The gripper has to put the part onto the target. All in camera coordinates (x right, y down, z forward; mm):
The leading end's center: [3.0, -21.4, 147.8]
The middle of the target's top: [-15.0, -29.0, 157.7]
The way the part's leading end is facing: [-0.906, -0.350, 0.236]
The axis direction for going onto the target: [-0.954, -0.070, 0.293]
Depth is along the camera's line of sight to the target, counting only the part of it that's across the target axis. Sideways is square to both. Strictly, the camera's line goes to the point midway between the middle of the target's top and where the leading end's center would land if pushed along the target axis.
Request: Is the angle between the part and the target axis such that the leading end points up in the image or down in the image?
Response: Up

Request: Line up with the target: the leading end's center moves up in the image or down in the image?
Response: Up

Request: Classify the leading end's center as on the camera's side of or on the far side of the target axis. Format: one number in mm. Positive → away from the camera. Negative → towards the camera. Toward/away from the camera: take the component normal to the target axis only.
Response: -5.0
